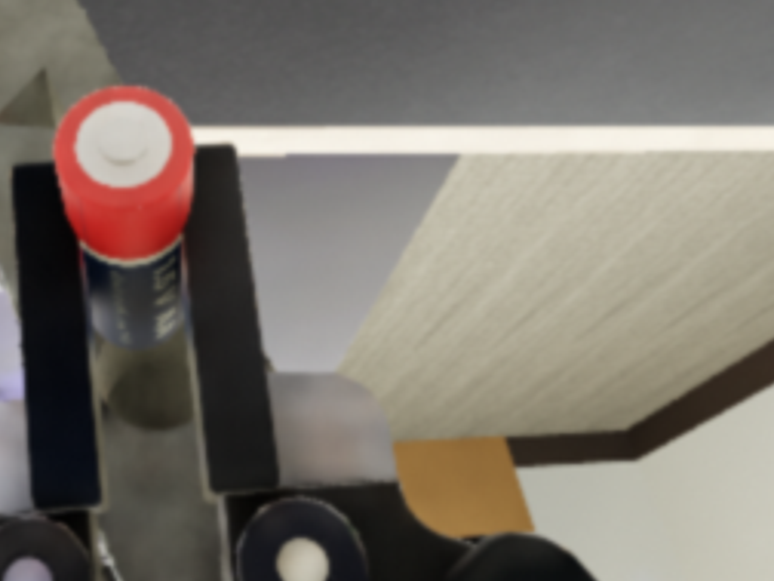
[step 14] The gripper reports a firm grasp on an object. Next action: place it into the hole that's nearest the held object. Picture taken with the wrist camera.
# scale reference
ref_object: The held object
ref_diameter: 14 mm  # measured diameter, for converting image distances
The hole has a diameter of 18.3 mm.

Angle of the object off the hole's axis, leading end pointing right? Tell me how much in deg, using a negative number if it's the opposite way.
-0.5
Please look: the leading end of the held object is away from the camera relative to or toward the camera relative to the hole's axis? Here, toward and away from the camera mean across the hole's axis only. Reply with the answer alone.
away
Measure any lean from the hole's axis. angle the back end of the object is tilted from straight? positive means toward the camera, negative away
+6.2°
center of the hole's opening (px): [156, 370]
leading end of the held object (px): [136, 303]
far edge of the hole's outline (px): [151, 313]
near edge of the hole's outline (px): [162, 430]
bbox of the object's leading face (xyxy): [88, 257, 185, 351]
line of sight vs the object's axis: 18.5 degrees
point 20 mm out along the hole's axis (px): [152, 315]
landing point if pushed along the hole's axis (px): [140, 338]
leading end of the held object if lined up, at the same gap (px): [154, 337]
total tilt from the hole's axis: 6.2 degrees
